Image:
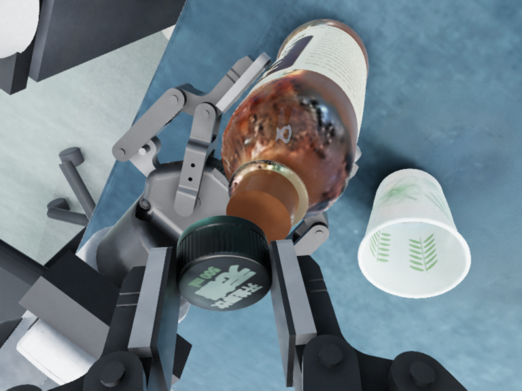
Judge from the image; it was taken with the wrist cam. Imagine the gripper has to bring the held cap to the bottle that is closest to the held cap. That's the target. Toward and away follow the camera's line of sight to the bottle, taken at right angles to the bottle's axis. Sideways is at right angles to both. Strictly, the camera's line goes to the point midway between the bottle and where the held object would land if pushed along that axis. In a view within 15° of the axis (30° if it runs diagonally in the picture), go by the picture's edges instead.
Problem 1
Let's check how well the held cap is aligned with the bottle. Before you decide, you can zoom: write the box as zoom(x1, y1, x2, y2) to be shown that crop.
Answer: zoom(130, 150, 320, 340)
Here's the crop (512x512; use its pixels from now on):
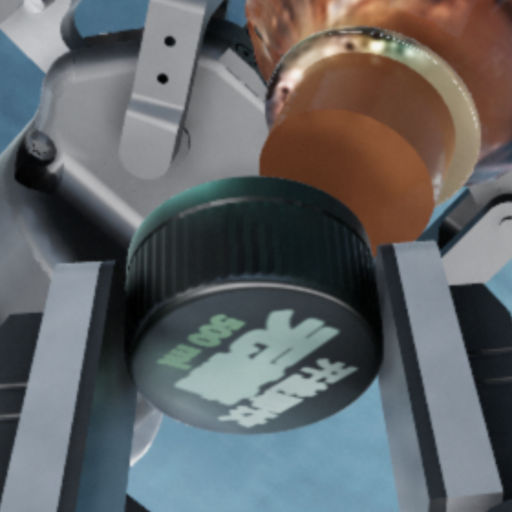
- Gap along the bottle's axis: 16.5 mm
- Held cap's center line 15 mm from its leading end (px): (253, 359)

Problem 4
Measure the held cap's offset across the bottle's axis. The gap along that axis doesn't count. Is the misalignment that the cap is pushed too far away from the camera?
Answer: Yes
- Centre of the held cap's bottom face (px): (251, 261)

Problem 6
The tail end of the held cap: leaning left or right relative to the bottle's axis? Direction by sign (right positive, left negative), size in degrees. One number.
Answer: 23
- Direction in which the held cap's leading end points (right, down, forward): [-0.09, -0.66, 0.75]

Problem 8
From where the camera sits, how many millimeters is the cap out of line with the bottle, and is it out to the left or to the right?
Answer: 6.2 mm, to the left
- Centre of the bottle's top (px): (344, 186)
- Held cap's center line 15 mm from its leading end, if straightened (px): (204, 345)
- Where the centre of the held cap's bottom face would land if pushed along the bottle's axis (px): (293, 185)
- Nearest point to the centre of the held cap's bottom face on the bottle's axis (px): (305, 264)
